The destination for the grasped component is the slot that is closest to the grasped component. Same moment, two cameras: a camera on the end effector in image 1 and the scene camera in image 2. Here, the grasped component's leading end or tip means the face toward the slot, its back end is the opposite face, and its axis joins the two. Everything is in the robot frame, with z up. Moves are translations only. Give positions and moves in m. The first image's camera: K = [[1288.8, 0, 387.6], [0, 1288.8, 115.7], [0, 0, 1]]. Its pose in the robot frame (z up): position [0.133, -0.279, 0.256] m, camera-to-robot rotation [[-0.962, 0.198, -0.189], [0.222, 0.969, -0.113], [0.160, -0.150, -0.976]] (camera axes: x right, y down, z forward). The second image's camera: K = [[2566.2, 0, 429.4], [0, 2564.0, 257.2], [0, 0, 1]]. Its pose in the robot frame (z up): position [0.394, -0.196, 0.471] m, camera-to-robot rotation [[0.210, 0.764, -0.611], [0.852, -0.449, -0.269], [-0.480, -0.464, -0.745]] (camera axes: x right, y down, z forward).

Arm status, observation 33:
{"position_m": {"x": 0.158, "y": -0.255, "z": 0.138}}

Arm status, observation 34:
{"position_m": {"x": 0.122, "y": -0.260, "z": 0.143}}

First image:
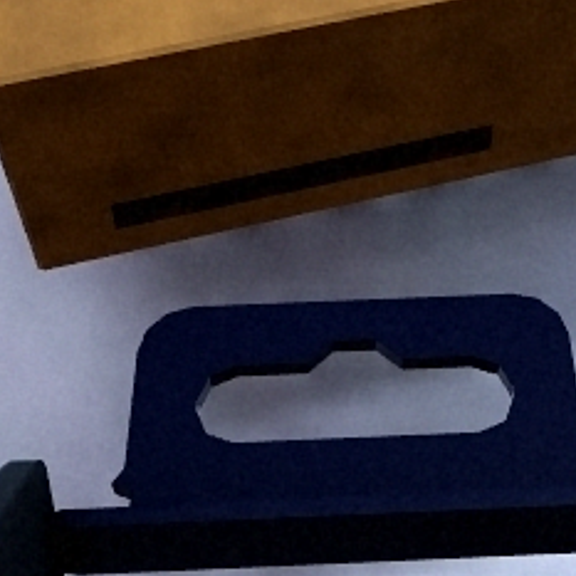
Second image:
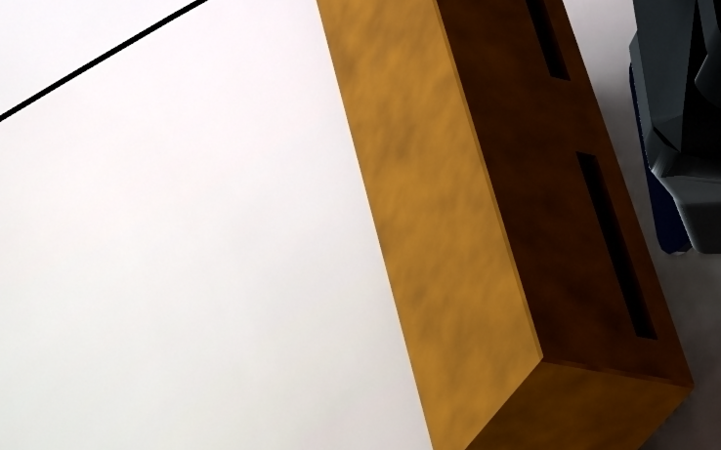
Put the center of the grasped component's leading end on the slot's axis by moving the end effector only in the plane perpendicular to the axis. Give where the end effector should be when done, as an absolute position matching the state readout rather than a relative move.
{"x": 0.122, "y": -0.256, "z": 0.136}
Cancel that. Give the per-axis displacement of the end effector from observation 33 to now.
{"x": -0.036, "y": -0.005, "z": 0.005}
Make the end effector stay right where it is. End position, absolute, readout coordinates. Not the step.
{"x": 0.122, "y": -0.260, "z": 0.143}
